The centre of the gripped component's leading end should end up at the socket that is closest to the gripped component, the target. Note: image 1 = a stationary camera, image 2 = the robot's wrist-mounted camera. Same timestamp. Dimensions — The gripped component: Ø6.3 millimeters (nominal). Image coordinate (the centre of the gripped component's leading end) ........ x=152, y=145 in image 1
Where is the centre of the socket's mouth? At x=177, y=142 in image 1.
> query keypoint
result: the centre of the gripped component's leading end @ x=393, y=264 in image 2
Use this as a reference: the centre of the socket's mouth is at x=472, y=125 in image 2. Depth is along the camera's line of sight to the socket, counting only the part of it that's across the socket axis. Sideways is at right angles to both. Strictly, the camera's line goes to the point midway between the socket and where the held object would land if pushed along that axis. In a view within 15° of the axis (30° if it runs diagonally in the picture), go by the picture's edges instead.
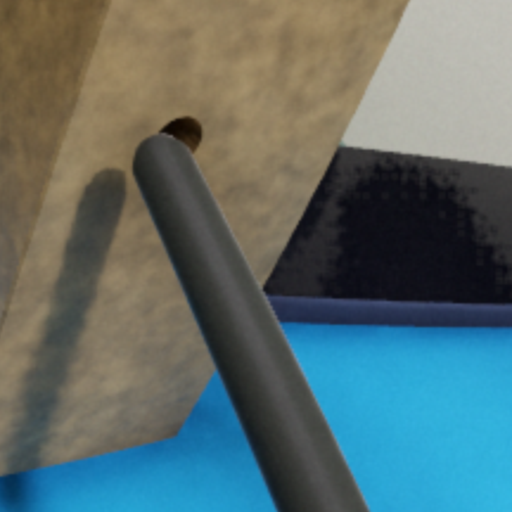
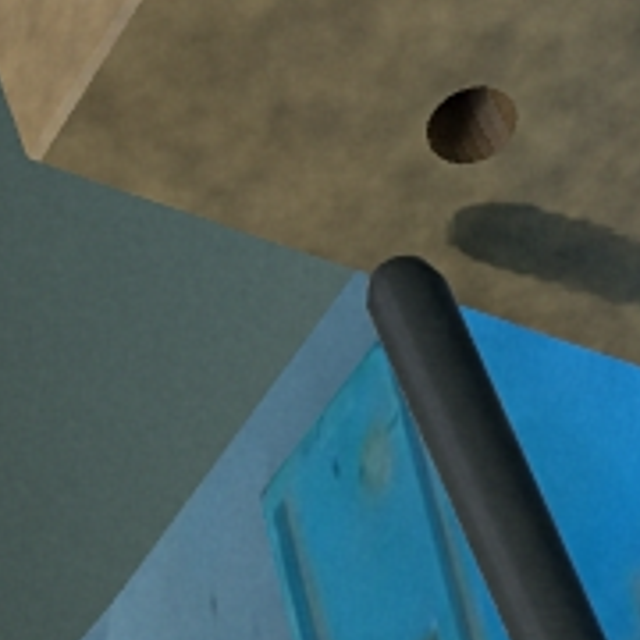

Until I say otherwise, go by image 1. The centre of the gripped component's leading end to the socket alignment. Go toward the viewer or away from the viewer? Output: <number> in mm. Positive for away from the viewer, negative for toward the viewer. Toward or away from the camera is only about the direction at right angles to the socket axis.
10.0
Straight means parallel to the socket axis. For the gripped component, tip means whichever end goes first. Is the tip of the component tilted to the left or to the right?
The tip is tilted to the right.
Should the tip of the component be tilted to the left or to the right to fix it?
The tip should be tilted to the left.
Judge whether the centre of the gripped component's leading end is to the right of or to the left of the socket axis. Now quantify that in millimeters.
2.2 mm left
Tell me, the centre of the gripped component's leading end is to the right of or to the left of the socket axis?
left
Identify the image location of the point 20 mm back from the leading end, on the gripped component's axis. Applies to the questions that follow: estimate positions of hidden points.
x=223, y=293
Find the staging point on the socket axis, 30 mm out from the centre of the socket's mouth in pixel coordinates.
x=333, y=309
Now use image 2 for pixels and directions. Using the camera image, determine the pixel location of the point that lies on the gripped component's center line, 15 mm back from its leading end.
x=466, y=430
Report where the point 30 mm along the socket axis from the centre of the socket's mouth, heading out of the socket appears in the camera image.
x=618, y=407
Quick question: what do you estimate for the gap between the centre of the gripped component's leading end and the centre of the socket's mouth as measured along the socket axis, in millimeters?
7.0
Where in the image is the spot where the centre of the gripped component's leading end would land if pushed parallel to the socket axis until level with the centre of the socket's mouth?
x=364, y=202
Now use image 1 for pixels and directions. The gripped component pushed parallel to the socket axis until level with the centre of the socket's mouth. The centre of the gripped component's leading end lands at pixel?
x=121, y=111
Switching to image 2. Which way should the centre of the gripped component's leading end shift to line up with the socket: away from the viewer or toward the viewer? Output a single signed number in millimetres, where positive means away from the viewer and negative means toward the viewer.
-2.4
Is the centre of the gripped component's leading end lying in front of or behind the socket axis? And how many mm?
2.4 mm behind
